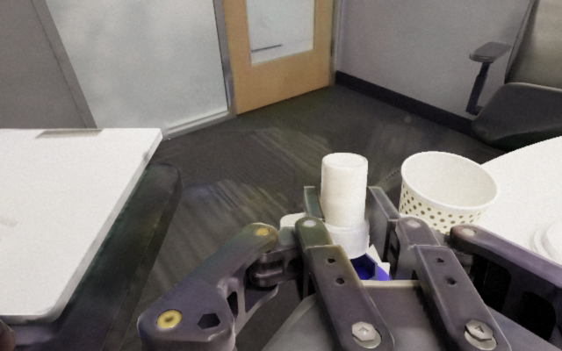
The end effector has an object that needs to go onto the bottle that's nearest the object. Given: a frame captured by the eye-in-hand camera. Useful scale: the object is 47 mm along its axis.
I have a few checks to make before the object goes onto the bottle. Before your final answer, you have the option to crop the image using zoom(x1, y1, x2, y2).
zoom(240, 130, 450, 340)
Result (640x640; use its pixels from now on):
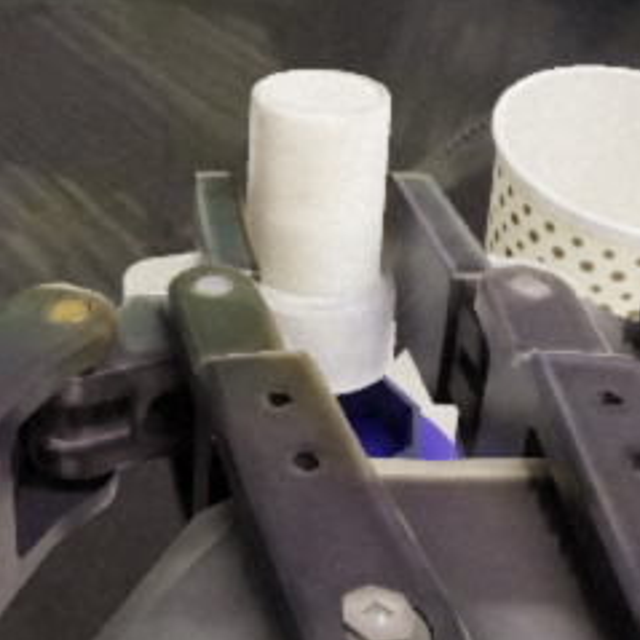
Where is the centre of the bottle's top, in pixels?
(359, 417)
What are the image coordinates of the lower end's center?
(307, 345)
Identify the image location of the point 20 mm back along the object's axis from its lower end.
(312, 243)
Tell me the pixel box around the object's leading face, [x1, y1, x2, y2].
[223, 301, 392, 396]
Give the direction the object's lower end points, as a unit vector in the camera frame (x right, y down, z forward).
[0.02, 0.92, 0.38]
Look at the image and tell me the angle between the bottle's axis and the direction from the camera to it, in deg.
39
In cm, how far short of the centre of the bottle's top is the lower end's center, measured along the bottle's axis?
1.6 cm
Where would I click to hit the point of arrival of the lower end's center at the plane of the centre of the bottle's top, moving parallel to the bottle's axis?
(300, 404)
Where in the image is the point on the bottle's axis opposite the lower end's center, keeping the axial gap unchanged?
(369, 358)
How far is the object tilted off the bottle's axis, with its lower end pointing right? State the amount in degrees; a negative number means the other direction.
+3
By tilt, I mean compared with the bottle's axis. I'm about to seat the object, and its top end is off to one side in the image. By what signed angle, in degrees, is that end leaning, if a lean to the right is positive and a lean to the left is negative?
-3°
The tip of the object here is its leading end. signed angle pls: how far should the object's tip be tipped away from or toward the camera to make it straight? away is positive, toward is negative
+13°
